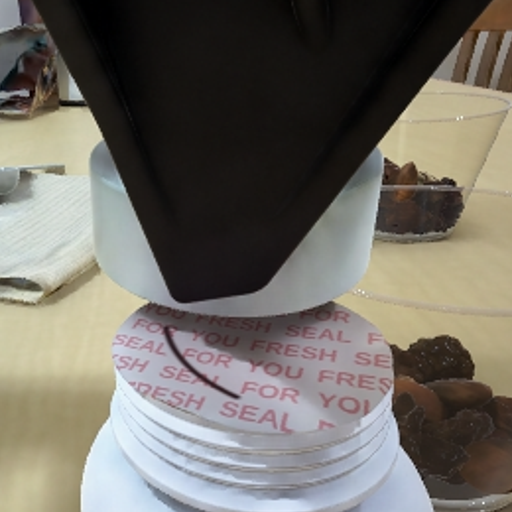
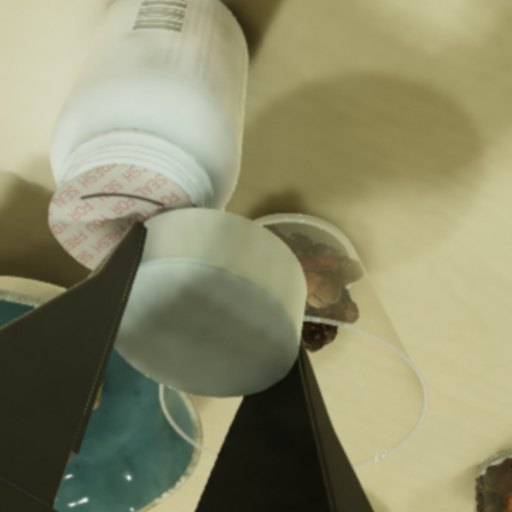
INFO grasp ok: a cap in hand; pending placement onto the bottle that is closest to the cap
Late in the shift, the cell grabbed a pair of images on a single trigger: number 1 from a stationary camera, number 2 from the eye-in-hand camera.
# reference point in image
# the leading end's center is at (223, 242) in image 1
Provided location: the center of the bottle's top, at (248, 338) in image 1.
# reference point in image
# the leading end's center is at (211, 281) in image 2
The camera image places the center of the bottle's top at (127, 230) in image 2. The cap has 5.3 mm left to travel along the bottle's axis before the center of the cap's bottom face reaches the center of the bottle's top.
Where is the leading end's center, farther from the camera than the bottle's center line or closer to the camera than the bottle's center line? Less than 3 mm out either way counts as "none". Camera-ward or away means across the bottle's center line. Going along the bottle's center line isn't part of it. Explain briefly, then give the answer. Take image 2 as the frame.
Image 2: leading end at (211, 281), bottle at (127, 230)
Image 1: leading end at (223, 242), bottle at (248, 338)
Let g be the gap along the axis, d the offset away from image 2's camera, and s the offset to the right in image 2
s ≈ 21.7 mm
In image 2 it looks 6.9 mm out along the axis: 0.68 g + 0.73 d - 0.07 s = 6.9
In image 1 it looks -4.1 mm across the axis (right is positive): 0.89 d - 0.46 s = -4.1
Solving: g = 5.3 mm, d = 6.6 mm
Final answer: Farther

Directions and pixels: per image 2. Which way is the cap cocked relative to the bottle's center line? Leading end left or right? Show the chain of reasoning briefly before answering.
Leading end at (211, 281)
10 mm back along its center line: (203, 312)
If it were straight, that would be at (208, 313)
The difference has a component of 5.4 px left
At about 4.45 px/mm, that's 5.4 / 4.45 = 1.2 mm
Its back end leans asin(1.2 / 10) = 7° that way, so its leading end points right
Final answer: Right

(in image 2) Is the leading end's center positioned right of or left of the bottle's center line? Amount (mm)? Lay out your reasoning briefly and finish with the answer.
Leading end at (211, 281), bottle at (127, 230)
Gap along the axis ≈ 5.3 mm
Pushed straight on, it lands at (213, 265)
Its miss has a component of 91.0 px right
Scale that way ≈ 4.19 px/mm
Offset = 91.0 / 4.19 = 21.7 mm
Final answer: 21.7 mm right
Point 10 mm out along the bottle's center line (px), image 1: (248, 272)
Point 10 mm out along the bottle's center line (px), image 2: (119, 259)
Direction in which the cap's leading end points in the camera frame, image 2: [0.24, -0.62, 0.75]
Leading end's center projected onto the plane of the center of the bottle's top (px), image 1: (223, 271)
